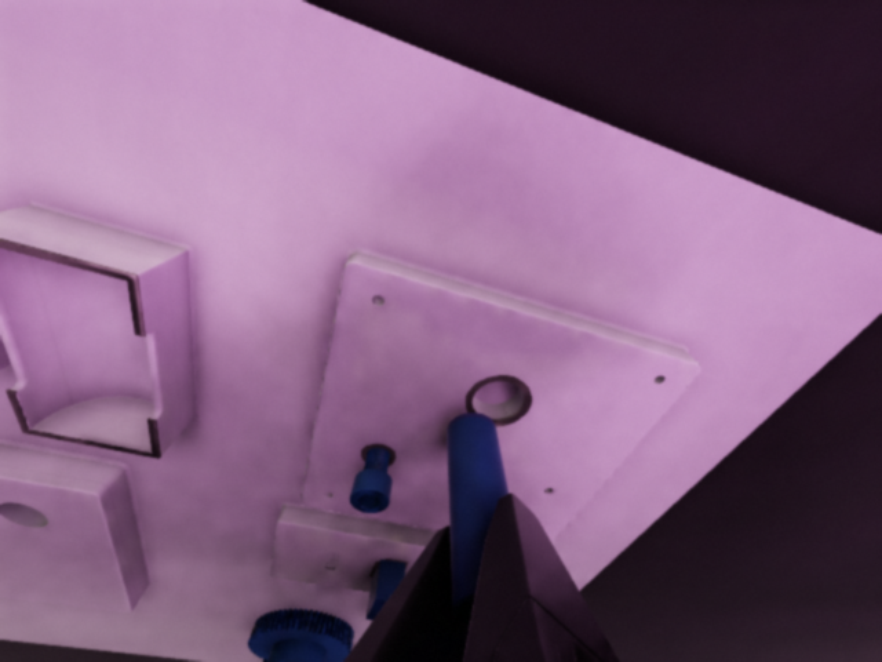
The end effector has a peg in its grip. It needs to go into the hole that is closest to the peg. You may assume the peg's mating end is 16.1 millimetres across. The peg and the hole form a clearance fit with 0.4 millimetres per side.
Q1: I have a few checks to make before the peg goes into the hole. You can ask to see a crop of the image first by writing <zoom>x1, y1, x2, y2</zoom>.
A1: <zoom>340, 360, 590, 610</zoom>
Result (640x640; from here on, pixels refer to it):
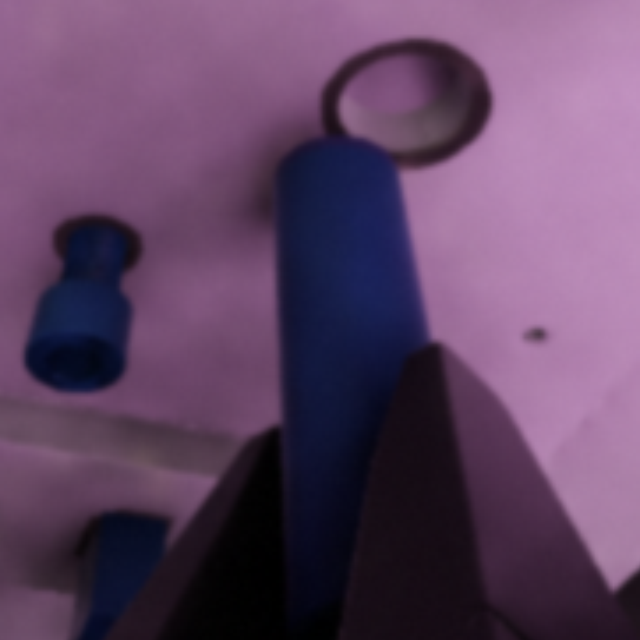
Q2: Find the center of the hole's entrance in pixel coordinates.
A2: (405, 107)
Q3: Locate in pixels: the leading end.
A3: (335, 179)
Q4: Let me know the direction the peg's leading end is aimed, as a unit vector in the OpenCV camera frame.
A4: [-0.01, -0.51, 0.86]
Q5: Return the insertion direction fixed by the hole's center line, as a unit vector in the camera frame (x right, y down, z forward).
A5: [0.00, -0.51, 0.86]
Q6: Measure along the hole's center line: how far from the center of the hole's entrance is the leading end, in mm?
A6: 5.5 mm
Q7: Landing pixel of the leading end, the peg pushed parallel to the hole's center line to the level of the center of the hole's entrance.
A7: (332, 147)
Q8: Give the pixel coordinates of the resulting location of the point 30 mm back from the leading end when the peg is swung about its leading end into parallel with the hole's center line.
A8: (358, 409)
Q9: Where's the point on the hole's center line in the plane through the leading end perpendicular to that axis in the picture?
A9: (411, 137)
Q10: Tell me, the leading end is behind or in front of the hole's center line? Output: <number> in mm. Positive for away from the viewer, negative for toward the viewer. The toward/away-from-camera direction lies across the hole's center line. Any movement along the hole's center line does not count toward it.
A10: +5.4
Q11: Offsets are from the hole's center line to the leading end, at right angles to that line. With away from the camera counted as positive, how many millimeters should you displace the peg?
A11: -5.4 mm
